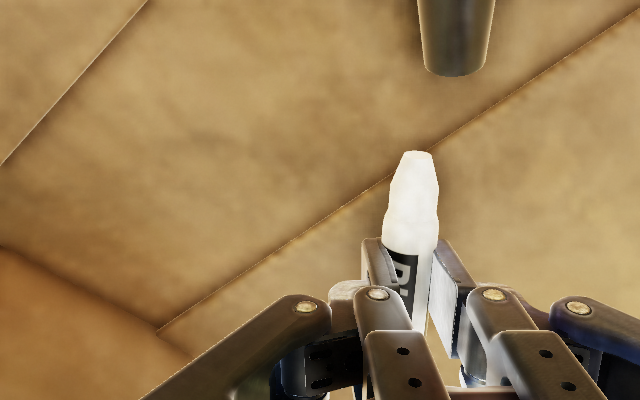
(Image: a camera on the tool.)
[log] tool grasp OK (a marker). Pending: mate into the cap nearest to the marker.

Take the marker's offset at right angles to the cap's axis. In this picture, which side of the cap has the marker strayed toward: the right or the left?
It has strayed toward the left.
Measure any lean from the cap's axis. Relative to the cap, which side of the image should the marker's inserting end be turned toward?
Left
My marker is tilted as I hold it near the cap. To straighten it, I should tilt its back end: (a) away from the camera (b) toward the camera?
a
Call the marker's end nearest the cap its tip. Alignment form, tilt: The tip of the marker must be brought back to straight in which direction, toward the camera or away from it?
The tip must be brought back 18° toward the camera.
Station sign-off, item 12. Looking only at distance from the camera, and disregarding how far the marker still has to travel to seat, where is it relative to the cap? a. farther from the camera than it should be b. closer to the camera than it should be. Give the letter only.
b
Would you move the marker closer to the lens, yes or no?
No
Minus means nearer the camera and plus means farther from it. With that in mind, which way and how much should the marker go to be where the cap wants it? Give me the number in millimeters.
+4.4 mm
